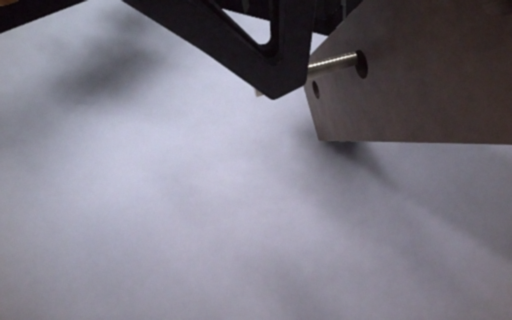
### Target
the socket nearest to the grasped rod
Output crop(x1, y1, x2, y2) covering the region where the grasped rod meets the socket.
crop(290, 0, 390, 100)
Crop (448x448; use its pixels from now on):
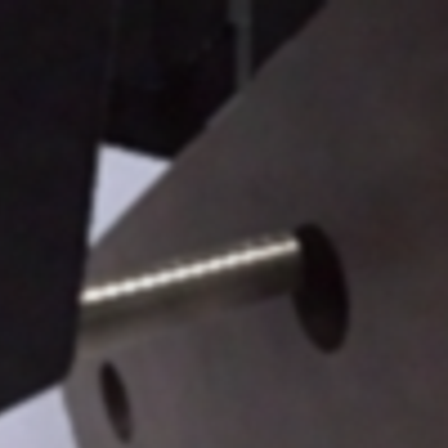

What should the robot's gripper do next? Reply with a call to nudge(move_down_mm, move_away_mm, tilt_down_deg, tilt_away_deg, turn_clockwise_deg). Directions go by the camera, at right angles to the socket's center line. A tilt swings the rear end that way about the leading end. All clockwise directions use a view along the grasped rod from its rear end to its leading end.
nudge(3.0, 1.6, 0, -1, 0)
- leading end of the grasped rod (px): (292, 259)
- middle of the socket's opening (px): (317, 289)
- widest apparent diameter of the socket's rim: 133 px
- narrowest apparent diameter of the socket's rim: 57 px
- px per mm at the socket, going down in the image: 11.8
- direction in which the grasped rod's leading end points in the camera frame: [0.96, -0.28, 0.04]
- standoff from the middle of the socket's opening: 2 mm
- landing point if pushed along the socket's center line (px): (317, 252)
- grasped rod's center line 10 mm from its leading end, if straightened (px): (180, 292)
